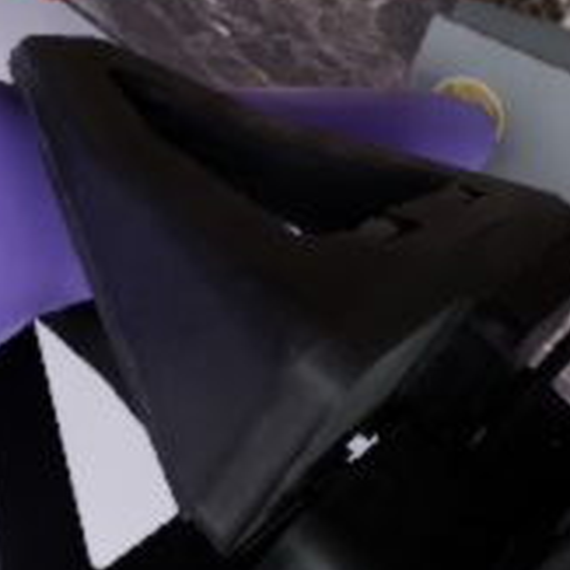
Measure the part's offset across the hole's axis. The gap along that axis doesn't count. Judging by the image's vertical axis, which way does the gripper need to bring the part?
Up
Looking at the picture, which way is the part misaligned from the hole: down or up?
Down
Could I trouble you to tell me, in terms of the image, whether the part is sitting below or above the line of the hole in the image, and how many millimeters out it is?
Below, 4.4 mm
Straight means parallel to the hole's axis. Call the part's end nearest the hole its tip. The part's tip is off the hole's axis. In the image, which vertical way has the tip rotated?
Down
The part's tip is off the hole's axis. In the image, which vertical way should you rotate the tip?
Up
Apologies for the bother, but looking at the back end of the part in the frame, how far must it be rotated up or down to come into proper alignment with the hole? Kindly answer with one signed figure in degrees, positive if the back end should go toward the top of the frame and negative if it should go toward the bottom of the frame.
-2.3°
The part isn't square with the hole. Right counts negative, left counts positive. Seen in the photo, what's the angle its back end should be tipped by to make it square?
-12.0°
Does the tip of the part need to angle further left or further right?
Further left
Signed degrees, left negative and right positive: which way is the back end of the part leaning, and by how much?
-12.0°
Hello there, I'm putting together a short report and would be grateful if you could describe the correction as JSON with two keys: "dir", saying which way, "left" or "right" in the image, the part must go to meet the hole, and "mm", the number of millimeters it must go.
{"dir": "left", "mm": 2.0}
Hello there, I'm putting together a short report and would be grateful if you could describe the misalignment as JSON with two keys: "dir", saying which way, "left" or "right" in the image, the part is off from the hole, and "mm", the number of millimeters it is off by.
{"dir": "right", "mm": 2.0}
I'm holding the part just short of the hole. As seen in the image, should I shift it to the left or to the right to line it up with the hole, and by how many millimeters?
To the left, 2.0 mm
